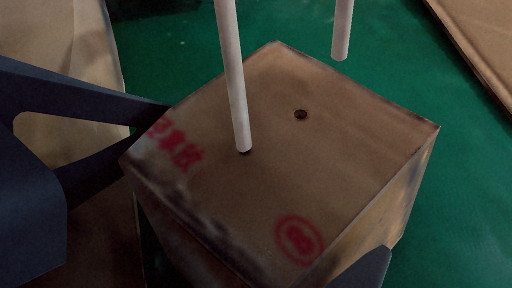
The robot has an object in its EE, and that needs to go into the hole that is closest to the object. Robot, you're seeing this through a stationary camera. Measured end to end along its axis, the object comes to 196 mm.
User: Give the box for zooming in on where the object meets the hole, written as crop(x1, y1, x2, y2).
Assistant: crop(270, 0, 430, 160)
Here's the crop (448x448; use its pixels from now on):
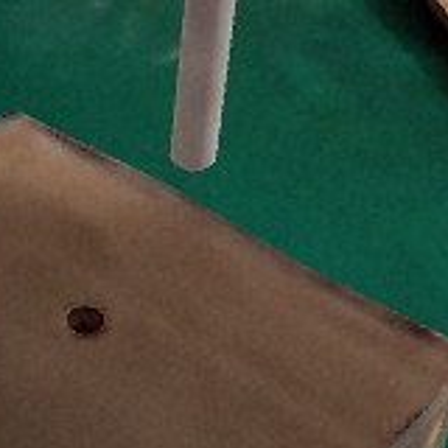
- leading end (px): (192, 161)
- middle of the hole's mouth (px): (85, 319)
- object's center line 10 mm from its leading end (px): (201, 79)
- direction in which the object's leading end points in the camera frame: [0.05, 0.66, 0.75]
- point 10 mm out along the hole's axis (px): (88, 256)
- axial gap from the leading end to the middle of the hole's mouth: 22.3 mm
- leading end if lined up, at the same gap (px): (94, 168)
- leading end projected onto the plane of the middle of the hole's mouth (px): (172, 312)
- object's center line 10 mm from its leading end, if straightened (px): (203, 79)
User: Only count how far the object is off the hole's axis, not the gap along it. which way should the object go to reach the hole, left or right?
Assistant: left
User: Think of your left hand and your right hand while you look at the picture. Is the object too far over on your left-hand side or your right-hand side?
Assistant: It's too far over on the right-hand side.
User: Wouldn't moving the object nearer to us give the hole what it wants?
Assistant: Yes
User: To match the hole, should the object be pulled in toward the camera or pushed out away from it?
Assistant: Pulled in
